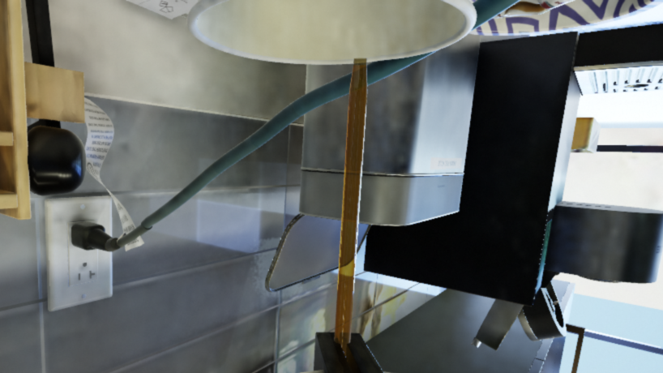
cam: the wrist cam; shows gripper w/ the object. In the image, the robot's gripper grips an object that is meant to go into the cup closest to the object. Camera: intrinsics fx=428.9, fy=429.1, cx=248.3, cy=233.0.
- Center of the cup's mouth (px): (323, 35)
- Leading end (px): (360, 58)
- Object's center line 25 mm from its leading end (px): (355, 140)
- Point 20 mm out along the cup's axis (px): (319, 99)
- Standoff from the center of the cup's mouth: 8.7 mm
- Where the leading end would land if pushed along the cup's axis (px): (362, 28)
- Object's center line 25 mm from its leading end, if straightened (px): (353, 140)

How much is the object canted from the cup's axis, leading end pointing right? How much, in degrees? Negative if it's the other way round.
-1

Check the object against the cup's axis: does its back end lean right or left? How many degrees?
1° right

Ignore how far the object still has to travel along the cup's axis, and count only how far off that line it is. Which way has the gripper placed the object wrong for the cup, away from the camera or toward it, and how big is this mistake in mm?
Toward the camera, 7.3 mm.

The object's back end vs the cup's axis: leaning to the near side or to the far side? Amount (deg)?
1° to the far side
